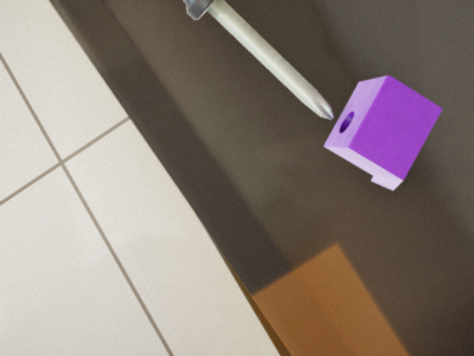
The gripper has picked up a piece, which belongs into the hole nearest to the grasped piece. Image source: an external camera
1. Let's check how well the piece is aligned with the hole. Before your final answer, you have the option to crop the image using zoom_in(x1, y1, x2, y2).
zoom_in(230, 10, 360, 140)
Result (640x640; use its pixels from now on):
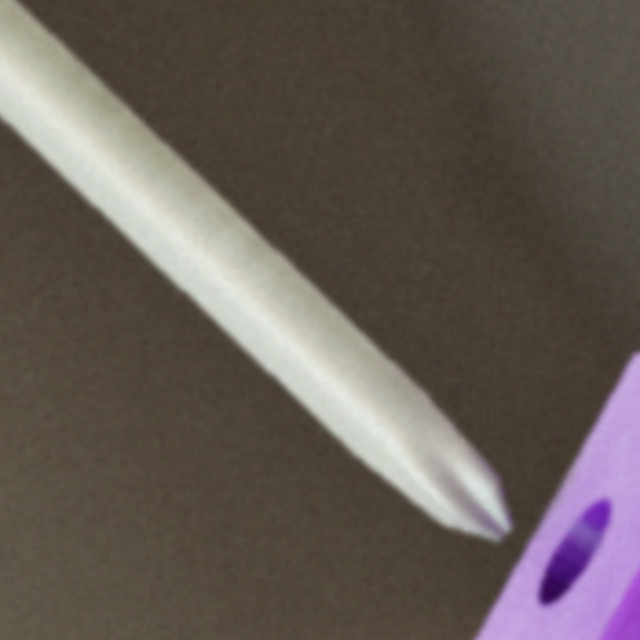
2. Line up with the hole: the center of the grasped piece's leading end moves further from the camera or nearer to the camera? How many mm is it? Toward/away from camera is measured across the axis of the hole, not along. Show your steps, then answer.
Leading end at [504, 533], hole at [574, 552]
Gap along the axis ≈ 2.2 mm
Pushed straight in, it lands at [532, 550]
Its miss has a component of 36.8 px further from the camera
Scale that way ≈ 4.32 px/mm
Offset = 36.8 / 4.32 = 8.5 mm
Answer: 8.5 mm nearer
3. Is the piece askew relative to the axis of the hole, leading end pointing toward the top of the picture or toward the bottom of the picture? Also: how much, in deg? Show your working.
Leading end at [504, 533]
30 mm back along its center line: [170, 214]
If it were straight, that would be at [110, 297]
The difference has a component of 103.0 px toward the top of the picture
At about 15.96 px/mm, that's 103.0 / 15.96 = 6.5 mm
Its back end leans asin(6.5 / 30) = 13° that way, so its leading end points toward the bottom of the picture
Answer: 13° down
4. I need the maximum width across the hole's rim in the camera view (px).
124
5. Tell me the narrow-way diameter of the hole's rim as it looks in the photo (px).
35
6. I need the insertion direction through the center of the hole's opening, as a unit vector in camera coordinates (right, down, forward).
[0.86, 0.48, 0.18]
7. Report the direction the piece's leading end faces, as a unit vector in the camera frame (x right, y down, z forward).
[0.73, 0.66, 0.17]
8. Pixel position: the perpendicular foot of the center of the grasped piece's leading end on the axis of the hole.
[545, 534]
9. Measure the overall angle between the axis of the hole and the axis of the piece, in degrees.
13
